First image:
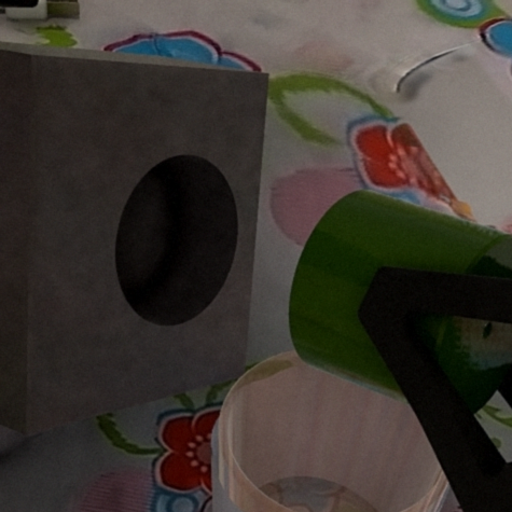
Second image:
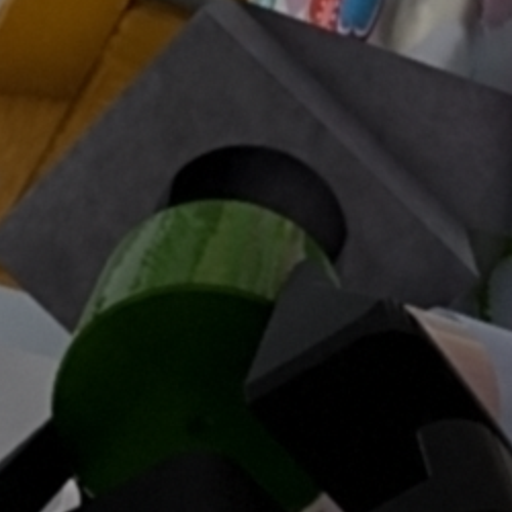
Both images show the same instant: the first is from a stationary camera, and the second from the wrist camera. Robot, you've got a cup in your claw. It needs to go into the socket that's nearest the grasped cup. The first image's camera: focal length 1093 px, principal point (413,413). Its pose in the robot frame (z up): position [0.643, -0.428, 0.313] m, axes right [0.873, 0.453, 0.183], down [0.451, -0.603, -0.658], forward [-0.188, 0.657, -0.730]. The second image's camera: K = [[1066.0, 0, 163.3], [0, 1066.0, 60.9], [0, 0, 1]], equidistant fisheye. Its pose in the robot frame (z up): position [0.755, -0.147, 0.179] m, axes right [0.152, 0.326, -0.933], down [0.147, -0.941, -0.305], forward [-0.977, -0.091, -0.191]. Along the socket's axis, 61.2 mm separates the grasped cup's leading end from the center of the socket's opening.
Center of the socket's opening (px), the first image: (180,242)
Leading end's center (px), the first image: (346,281)
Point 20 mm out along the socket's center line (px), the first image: (230,255)
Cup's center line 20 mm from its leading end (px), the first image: (406,302)
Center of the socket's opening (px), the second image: (248,241)
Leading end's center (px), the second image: (218,318)
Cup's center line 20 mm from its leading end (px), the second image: (211,359)
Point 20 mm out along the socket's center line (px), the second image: (239,265)
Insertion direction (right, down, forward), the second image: [0.19, -0.13, 0.97]
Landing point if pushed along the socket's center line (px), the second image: (251,234)
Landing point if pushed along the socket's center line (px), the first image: (185,238)

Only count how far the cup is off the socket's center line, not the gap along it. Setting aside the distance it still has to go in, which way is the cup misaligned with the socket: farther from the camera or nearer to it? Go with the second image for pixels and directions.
Nearer

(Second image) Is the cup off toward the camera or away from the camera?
toward the camera

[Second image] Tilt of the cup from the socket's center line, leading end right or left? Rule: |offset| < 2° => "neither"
Left

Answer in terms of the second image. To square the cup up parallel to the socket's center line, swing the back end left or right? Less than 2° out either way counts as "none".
Left

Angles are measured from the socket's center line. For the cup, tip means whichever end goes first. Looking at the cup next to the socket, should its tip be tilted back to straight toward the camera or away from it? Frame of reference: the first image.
Its tip should be tilted back away from the camera.

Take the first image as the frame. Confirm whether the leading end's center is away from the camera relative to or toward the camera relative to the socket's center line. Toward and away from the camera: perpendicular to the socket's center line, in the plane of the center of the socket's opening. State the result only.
Away

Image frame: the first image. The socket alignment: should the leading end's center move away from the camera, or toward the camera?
Toward
